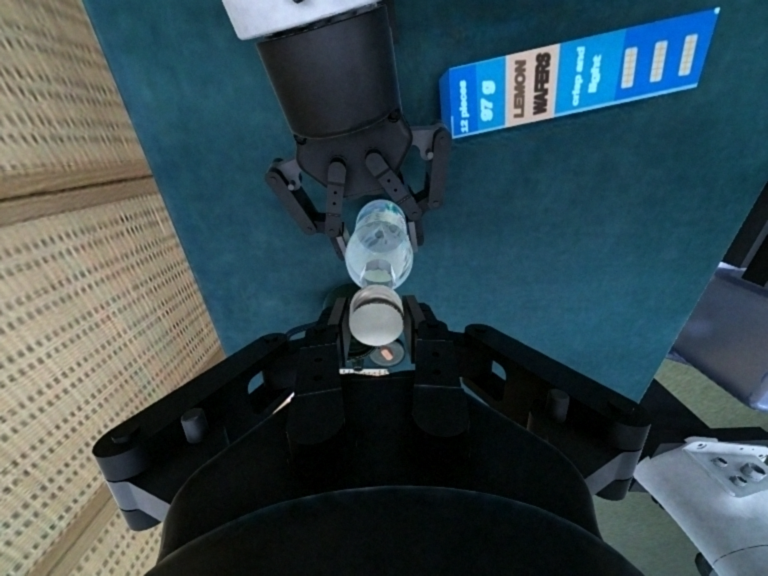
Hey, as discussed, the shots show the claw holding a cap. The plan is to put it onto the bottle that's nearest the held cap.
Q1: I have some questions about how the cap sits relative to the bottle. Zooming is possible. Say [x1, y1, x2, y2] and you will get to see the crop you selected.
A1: [300, 240, 410, 350]
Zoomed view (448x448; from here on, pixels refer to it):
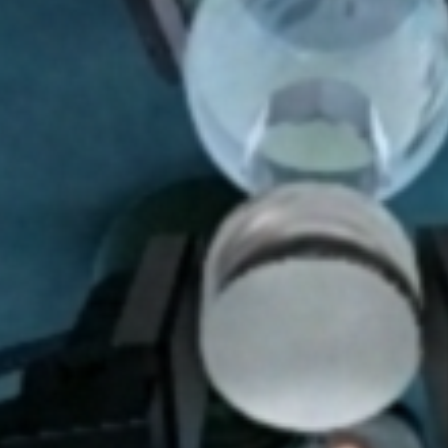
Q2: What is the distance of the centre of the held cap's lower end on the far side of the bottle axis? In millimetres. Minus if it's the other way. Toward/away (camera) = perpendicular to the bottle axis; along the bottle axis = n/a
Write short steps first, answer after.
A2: Leading end at (310, 269), bottle at (316, 179)
Gap along the axis ≈ 31.5 mm
Pushed straight on, it lands at (316, 171)
Its miss has a component of 8.2 px to the near side
Scale that way ≈ 5.15 px/mm
Offset = 8.2 / 5.15 = 1.6 mm
Answer: -1.6
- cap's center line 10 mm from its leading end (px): (311, 308)
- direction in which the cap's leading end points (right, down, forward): [-0.05, -0.49, 0.87]
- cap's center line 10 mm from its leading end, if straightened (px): (307, 307)
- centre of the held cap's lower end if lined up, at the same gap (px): (309, 278)
